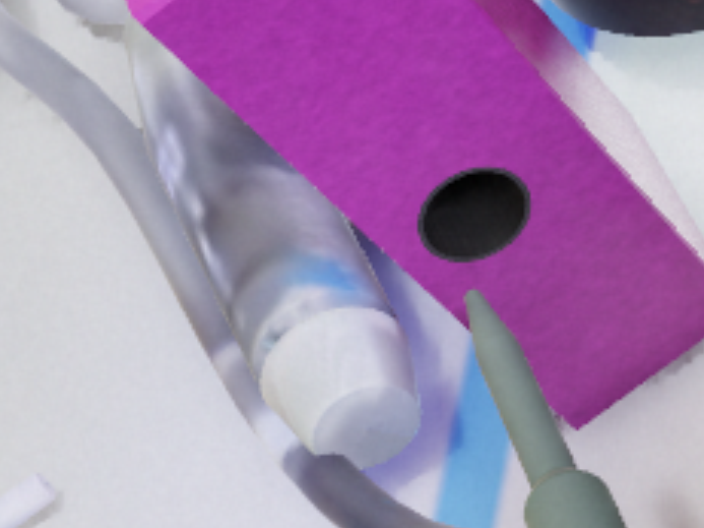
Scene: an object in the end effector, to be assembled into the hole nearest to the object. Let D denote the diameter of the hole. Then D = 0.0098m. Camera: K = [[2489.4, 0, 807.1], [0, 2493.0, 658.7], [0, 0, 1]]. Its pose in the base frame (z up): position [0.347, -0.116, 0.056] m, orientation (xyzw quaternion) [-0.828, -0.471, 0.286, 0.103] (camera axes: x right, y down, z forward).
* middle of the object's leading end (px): (471, 293)
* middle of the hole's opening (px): (474, 215)
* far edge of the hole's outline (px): (492, 250)
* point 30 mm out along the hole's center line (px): (586, 435)
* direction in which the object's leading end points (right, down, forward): [-0.36, -0.72, 0.59]
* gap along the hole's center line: 12.1 mm
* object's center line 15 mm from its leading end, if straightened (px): (528, 407)
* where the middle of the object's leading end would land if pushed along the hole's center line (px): (429, 208)
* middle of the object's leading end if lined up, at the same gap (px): (517, 300)

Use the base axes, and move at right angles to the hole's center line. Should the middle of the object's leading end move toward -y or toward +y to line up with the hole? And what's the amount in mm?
+y, 2.8 mm

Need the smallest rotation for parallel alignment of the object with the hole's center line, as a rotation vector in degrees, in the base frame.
[0, 2, 1]

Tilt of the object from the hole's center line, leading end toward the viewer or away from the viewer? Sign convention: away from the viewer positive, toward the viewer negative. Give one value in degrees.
2

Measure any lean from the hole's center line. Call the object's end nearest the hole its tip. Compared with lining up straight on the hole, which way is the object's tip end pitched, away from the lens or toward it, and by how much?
Away from the lens, 2°

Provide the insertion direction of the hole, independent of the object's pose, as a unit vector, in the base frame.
[-1.00, 0.00, 0.00]

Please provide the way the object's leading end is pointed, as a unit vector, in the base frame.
[-1.00, 0.02, -0.03]

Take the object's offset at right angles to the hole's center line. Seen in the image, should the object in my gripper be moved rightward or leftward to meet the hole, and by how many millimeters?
Rightward, 3.4 mm

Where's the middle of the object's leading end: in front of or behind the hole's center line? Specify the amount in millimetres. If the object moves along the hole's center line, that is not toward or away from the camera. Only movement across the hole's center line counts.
in front, 3.1 mm

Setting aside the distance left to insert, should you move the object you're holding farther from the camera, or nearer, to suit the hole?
Farther
